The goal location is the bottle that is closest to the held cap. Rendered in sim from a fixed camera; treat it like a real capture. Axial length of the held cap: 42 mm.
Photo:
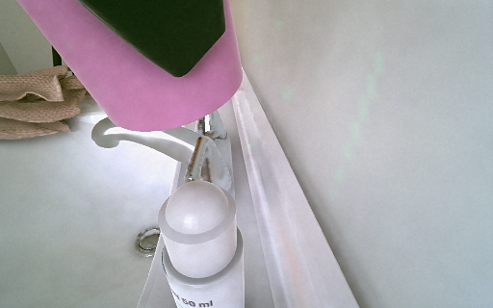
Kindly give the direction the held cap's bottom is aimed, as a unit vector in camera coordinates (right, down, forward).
[0.15, 0.66, 0.74]

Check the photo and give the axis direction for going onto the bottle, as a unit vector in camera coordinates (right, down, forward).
[-0.01, 0.82, 0.57]

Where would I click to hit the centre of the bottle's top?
x=194, y=189

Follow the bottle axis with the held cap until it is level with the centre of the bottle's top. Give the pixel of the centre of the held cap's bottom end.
x=193, y=188

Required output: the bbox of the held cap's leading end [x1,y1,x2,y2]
[108, 55, 243, 132]

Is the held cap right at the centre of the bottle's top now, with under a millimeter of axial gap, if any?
No

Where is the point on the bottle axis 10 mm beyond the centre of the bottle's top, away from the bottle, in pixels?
x=191, y=167

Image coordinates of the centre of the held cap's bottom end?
x=176, y=86

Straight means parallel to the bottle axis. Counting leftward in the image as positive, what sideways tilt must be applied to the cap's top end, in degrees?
-13°

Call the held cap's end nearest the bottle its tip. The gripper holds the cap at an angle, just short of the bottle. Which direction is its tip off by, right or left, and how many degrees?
Right, 13 degrees

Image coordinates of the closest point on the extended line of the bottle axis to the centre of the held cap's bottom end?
x=177, y=86

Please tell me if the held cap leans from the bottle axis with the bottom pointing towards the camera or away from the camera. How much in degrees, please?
Away, 10°

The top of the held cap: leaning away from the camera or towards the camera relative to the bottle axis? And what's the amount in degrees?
Towards, 10°
